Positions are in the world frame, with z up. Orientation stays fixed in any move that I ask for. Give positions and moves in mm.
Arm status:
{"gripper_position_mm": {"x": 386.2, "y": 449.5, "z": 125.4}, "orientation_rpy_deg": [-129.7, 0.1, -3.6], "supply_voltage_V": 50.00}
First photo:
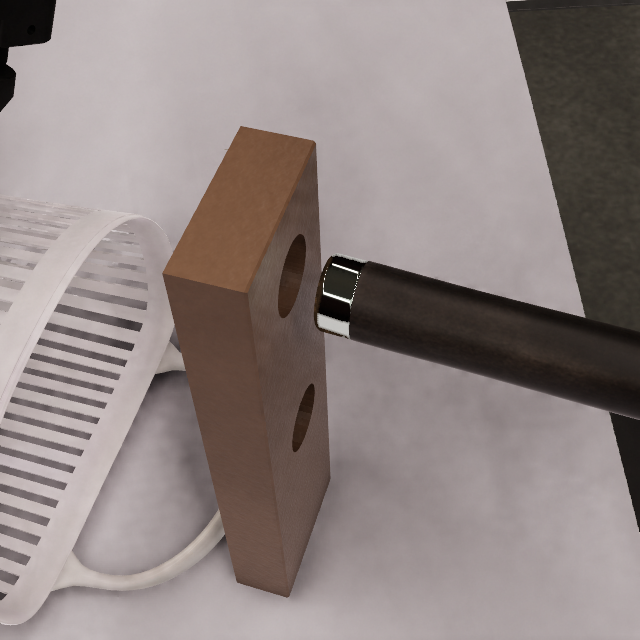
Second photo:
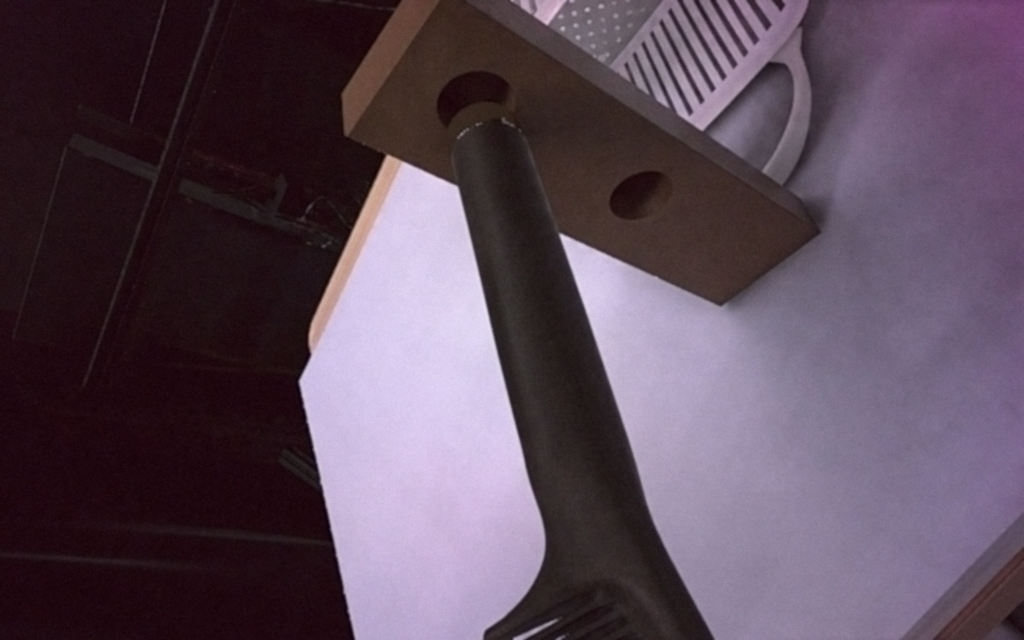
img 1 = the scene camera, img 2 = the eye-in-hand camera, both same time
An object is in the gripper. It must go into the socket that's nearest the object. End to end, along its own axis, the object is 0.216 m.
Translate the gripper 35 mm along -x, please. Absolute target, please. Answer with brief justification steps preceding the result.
Now at {"x": 386.2, "y": 449.5, "z": 125.4}
Move by {"x": -35.0, "y": 0.0, "z": 0.0}
x: 386.2 - 35.0 = 351.2
y: 449.5 + 0.0 = 449.5
z: 125.4 + 0.0 = 125.4
Answer: {"x": 351.2, "y": 449.5, "z": 125.4}
